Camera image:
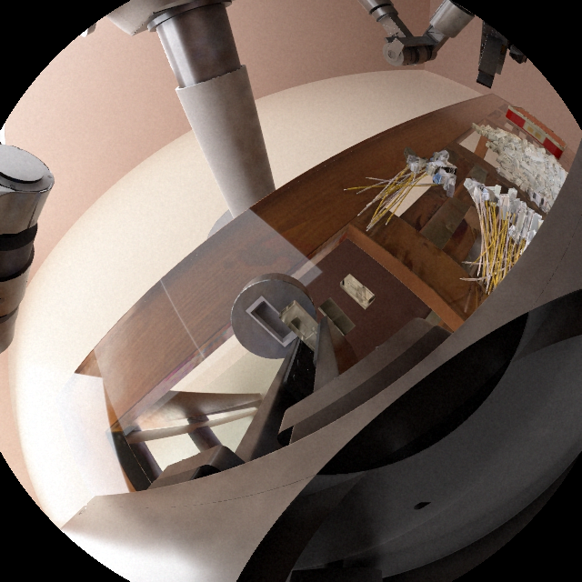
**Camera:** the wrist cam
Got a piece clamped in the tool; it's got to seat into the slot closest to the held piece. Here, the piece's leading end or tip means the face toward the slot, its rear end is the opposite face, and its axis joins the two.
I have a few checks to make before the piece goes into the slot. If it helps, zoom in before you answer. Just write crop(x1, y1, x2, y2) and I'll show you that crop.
crop(220, 230, 410, 420)
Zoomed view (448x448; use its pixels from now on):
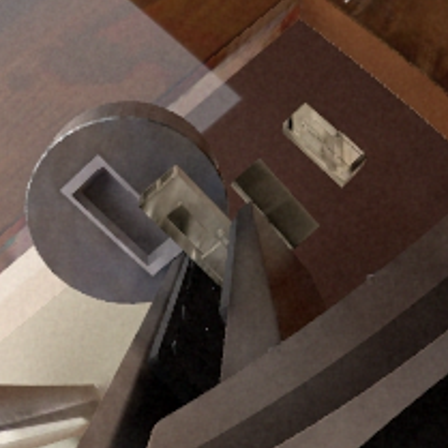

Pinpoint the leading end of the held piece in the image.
x=199, y=221

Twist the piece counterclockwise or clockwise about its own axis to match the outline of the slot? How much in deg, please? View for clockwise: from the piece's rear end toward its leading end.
Counterclockwise, 1°

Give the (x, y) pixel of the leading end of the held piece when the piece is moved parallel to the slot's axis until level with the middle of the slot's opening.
x=194, y=192

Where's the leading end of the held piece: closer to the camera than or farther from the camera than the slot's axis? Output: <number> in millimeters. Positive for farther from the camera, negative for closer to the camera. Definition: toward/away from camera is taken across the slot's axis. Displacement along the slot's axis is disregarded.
-7.4

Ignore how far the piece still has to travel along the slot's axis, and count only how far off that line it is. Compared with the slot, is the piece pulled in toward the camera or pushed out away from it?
Pulled in

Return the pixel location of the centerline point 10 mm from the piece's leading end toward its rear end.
x=202, y=240

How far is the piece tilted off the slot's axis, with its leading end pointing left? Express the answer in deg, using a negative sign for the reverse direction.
0

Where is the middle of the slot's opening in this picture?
x=126, y=218

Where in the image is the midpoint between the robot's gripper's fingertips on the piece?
x=242, y=270
